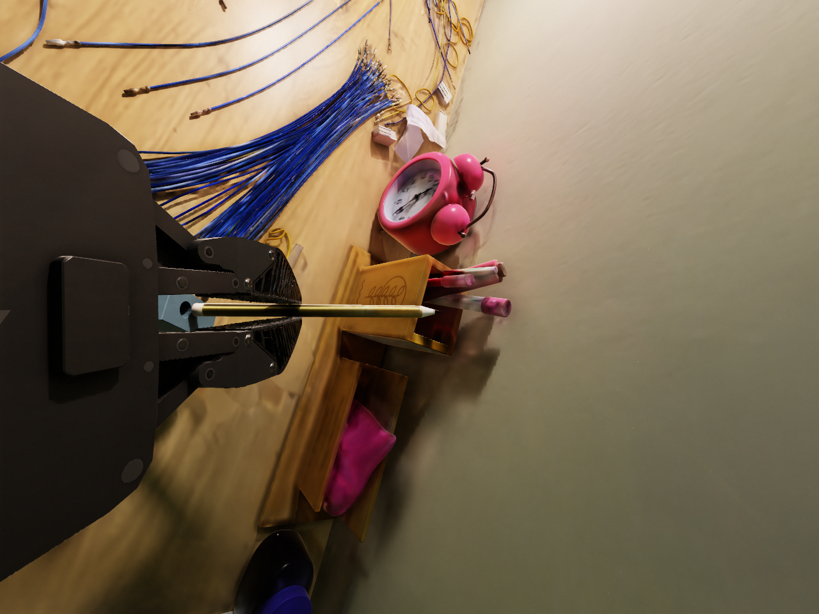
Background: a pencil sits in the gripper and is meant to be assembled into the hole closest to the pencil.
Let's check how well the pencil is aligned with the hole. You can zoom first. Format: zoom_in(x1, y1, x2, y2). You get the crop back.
zoom_in(160, 280, 260, 380)
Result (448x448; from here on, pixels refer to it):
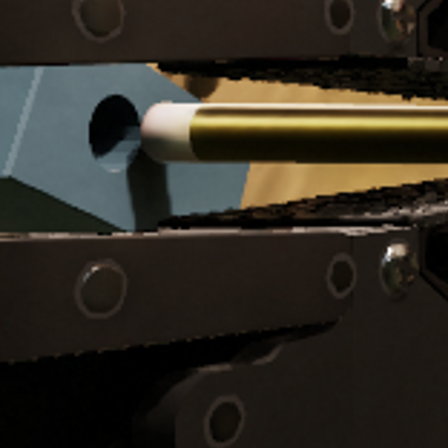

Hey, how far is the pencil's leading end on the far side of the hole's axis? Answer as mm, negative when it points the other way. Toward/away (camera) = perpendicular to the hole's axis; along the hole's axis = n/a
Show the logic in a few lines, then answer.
Leading end at (154, 132), hole at (115, 132)
Gap along the axis ≈ 2.0 mm
Pushed straight in, it lands at (140, 132)
Its miss has a component of 24.4 px to the far side
Scale that way ≈ 4.7 px/mm
Offset = 24.4 / 4.7 = 5.2 mm
Answer: 5.2

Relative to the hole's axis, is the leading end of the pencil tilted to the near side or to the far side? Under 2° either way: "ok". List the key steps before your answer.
If it were straight, the pencil would be seen about 59° from end-on
It's seen about 60° from end-on
Its back end leans 60 - 59 = 1° to the far side, so its leading end points to the near side
Answer: ok
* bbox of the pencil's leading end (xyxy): [135, 103, 173, 161]
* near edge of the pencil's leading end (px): (135, 132)
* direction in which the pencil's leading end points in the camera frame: [-0.99, -0.01, -0.12]
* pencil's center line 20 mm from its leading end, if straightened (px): (301, 134)
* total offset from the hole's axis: 5.2 mm
